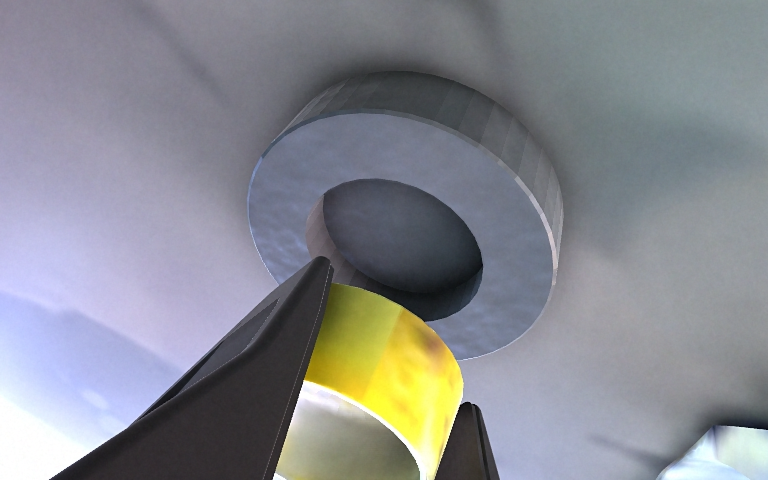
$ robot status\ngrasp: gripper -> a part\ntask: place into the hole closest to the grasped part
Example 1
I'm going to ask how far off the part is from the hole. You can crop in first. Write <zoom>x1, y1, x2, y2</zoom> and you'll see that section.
<zoom>190, 10, 660, 480</zoom>
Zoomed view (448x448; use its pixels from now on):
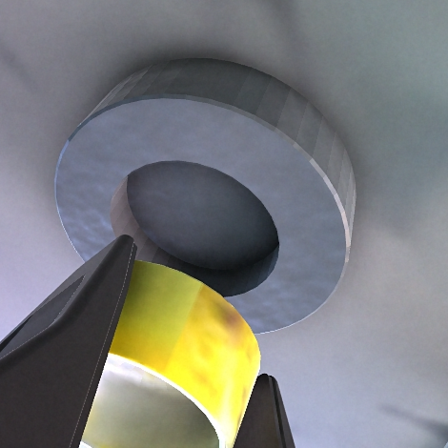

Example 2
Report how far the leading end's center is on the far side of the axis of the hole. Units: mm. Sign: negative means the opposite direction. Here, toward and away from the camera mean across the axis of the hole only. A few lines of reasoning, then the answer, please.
Leading end at (159, 332), hole at (191, 235)
Gap along the axis ≈ 32.1 mm
Pushed straight in, it lands at (207, 224)
Its miss has a component of 16.2 px toward the camera
Scale that way ≈ 3.09 px/mm
Offset = 16.2 / 3.09 = 5.2 mm
Answer: -5.2

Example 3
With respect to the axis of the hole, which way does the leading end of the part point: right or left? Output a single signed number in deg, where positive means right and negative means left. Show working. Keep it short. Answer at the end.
Leading end at (159, 332)
10 mm back along its center line: (139, 376)
If it were straight, that would be at (140, 376)
The difference has a component of 0.5 px left
At about 5.78 px/mm, that's 0.5 / 5.78 = 0.1 mm
Its back end leans asin(0.1 / 10) = 1° that way, so its leading end points right
Answer: +1
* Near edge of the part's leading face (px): (188, 270)
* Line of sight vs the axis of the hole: 45 degrees
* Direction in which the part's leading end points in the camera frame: [0.32, -0.63, 0.71]
